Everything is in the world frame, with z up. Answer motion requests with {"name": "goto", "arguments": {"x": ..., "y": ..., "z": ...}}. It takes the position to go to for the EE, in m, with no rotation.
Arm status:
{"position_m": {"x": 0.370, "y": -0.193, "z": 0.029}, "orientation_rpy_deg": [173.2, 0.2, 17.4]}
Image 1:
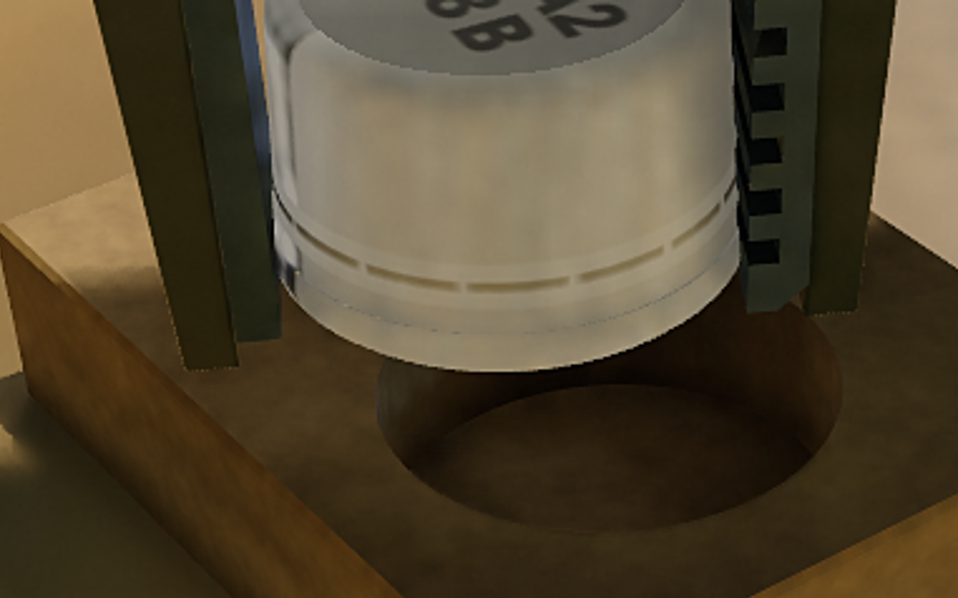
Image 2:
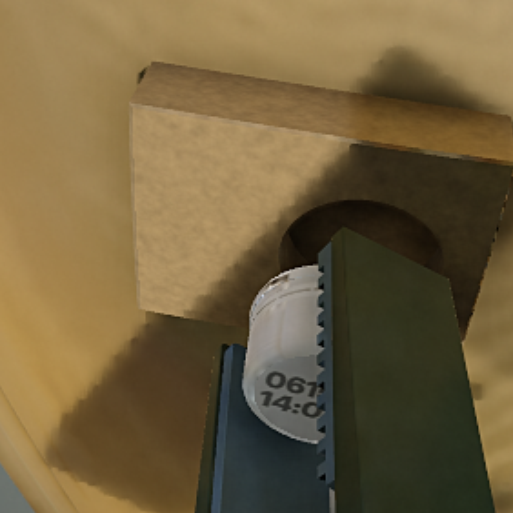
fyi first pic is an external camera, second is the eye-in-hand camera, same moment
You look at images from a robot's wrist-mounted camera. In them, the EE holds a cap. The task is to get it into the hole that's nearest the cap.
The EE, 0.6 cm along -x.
{"name": "goto", "arguments": {"x": 0.364, "y": -0.193, "z": 0.029}}

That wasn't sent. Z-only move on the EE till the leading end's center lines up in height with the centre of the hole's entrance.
{"name": "goto", "arguments": {"x": 0.370, "y": -0.193, "z": 0.017}}
